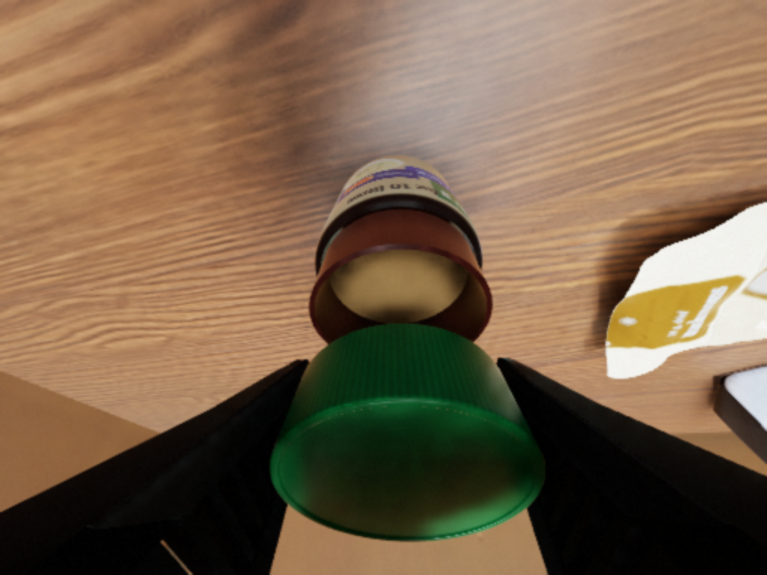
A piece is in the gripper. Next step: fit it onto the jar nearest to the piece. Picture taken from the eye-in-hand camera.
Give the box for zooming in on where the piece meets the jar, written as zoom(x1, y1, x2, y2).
zoom(200, 150, 610, 560)
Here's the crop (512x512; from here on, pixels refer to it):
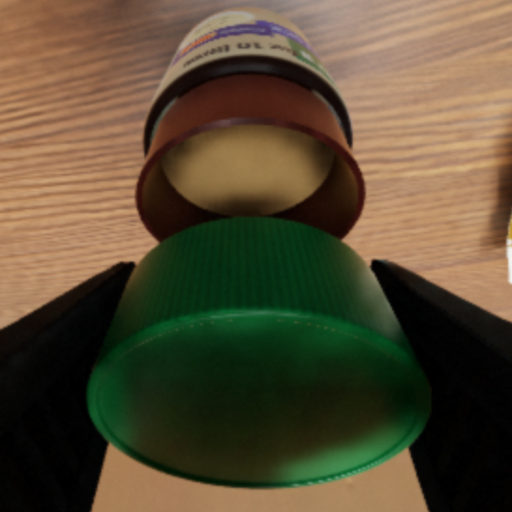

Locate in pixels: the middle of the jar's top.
(248,213)

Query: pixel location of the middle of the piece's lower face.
(250,319)

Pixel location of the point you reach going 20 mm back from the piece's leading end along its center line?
(253,406)

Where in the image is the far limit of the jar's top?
(250,271)

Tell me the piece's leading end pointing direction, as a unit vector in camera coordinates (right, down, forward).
[0.03, -0.45, 0.89]

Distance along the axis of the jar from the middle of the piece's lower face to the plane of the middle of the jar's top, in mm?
18 mm

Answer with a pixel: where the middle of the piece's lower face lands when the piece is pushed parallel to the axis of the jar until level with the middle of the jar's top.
(248,259)

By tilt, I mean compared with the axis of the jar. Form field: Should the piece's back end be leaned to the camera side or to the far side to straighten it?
The back end should be leaned 15° to the far side.

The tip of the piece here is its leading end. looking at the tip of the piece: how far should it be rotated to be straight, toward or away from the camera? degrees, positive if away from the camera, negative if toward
-15°

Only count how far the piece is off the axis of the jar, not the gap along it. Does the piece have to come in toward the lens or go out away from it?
in

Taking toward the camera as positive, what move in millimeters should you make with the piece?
22 mm

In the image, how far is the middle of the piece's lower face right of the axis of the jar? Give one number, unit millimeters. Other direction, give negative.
0
